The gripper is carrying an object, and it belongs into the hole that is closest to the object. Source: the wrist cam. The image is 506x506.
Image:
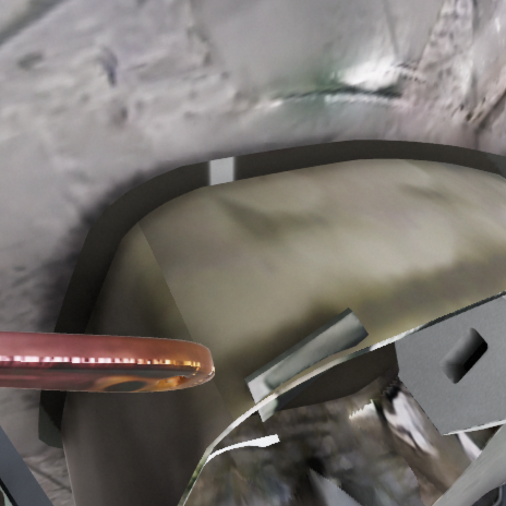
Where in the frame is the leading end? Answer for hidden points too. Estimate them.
(205, 368)
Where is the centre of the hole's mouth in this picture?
(463, 355)
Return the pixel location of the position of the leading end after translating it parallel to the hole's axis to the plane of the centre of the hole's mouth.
(462, 379)
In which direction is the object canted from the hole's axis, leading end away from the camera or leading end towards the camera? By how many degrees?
0 degrees
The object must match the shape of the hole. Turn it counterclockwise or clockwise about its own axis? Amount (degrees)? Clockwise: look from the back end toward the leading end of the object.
Counterclockwise, 22 degrees
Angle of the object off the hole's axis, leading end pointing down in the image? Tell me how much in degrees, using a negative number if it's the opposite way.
-1
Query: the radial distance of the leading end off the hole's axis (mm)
9.9 mm
